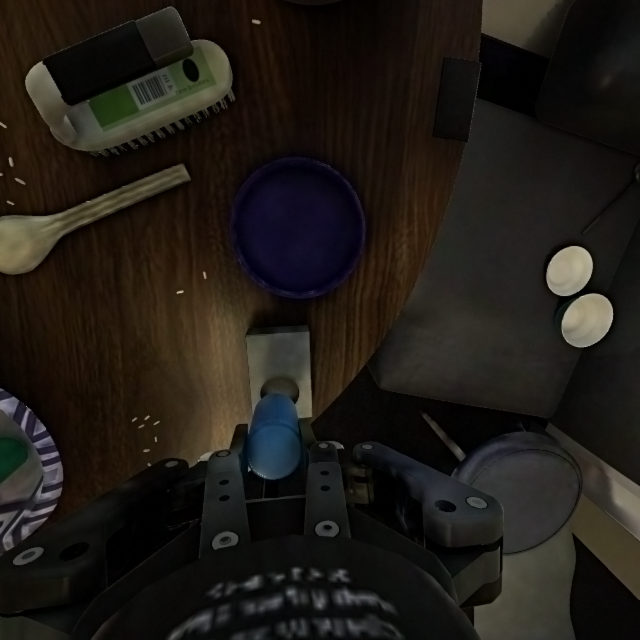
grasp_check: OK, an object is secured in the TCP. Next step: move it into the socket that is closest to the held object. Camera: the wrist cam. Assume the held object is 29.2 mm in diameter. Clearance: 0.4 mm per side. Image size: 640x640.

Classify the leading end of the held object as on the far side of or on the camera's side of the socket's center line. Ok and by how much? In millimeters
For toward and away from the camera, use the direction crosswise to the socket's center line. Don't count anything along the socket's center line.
2.3 mm to the far side
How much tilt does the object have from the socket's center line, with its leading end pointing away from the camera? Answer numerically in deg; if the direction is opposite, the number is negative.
12
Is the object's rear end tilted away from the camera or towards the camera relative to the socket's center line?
Towards
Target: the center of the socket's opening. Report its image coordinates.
(279, 393)
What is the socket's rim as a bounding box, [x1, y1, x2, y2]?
[260, 375, 299, 411]
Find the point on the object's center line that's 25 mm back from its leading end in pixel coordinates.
(275, 426)
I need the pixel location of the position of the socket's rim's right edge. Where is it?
(299, 393)
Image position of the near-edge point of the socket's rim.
(280, 375)
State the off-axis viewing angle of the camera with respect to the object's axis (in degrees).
18
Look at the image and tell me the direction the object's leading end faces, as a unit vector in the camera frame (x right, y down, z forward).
[-0.13, -0.02, 0.99]
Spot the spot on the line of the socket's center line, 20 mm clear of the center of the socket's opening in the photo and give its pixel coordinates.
(279, 406)
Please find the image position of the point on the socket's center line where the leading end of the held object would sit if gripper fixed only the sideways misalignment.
(279, 410)
